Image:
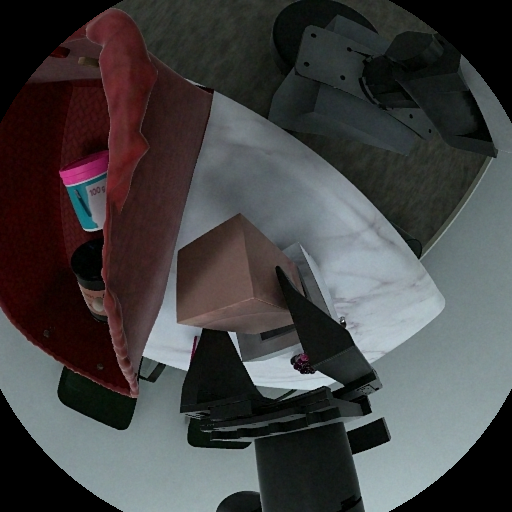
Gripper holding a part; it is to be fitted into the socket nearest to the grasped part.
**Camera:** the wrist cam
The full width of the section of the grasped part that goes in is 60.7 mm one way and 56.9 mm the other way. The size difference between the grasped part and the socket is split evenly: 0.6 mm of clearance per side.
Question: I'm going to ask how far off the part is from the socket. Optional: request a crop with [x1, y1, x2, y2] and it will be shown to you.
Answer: [210, 230, 390, 410]
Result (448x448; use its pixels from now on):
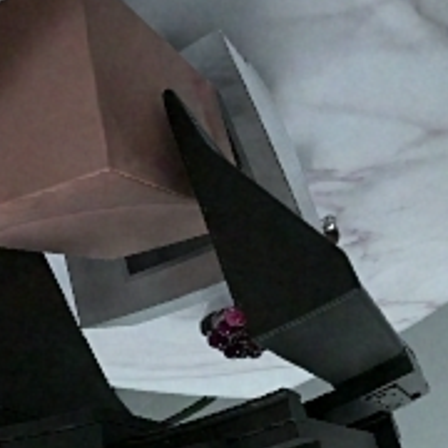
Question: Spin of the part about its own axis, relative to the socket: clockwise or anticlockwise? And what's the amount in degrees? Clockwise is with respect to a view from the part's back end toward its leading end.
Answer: clockwise, 6°
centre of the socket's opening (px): (173, 187)
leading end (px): (163, 174)
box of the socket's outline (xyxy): [98, 97, 264, 275]
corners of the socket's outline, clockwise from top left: (98, 157), (214, 97), (264, 220), (129, 275)
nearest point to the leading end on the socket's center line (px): (160, 181)
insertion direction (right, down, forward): [0.52, 0.40, 0.75]
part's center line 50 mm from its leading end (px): (95, 145)
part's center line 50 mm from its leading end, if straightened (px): (93, 140)
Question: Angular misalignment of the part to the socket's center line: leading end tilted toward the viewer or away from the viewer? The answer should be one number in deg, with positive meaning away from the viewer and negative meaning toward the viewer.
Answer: 1
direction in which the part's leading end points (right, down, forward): [0.51, 0.37, 0.77]
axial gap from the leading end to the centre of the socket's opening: 11.8 mm
